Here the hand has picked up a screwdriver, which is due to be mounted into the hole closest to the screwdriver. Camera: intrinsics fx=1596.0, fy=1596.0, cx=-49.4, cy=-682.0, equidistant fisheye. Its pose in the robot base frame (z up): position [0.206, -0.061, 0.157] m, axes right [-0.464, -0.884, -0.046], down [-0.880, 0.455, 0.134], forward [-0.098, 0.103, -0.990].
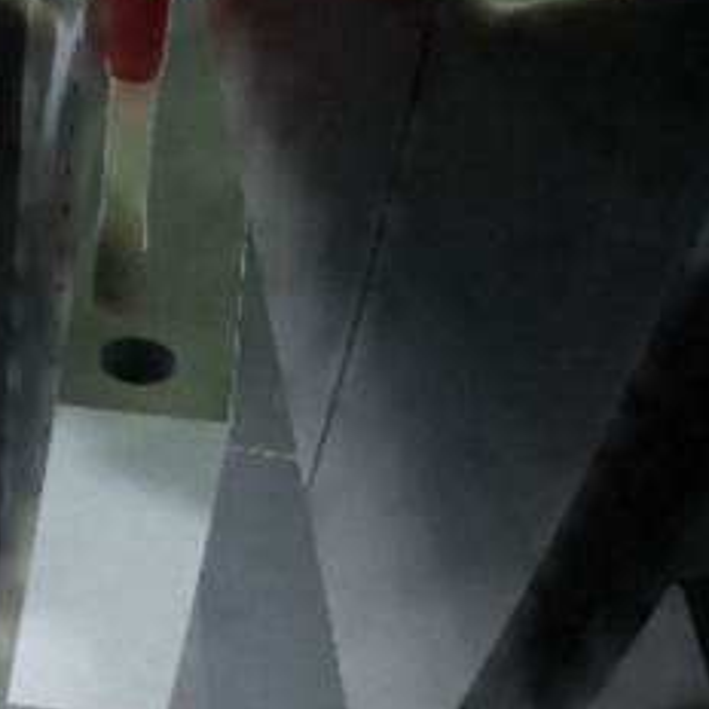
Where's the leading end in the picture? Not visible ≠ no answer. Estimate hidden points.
(113, 313)
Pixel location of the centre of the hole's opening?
(137, 360)
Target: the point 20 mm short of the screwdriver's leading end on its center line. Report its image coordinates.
(132, 99)
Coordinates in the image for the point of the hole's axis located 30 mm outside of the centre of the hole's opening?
(177, 46)
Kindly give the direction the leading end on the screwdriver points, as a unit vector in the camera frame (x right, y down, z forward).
[-0.03, 1.00, 0.05]
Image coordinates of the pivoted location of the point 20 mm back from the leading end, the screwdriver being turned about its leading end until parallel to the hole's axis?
(137, 112)
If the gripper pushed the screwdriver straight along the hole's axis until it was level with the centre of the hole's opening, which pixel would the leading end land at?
(111, 329)
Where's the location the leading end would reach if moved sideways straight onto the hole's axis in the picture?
(139, 344)
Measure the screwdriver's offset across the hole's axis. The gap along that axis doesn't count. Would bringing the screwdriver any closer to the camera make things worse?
No
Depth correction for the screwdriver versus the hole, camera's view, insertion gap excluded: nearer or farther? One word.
nearer
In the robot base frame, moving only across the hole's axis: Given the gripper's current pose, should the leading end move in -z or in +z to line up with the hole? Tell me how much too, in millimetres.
+z, 3.5 mm
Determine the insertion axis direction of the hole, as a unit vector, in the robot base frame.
[-0.87, 0.50, 0.00]
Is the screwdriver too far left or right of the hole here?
left
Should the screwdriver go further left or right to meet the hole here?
right
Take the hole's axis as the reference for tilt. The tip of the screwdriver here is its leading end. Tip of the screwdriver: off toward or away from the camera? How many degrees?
Toward, 5°
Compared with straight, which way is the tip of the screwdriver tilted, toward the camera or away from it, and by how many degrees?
Toward the camera, 5°
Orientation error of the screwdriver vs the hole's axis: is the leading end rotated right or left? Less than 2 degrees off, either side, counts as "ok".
ok
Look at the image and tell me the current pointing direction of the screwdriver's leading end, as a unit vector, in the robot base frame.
[-0.87, 0.48, 0.08]
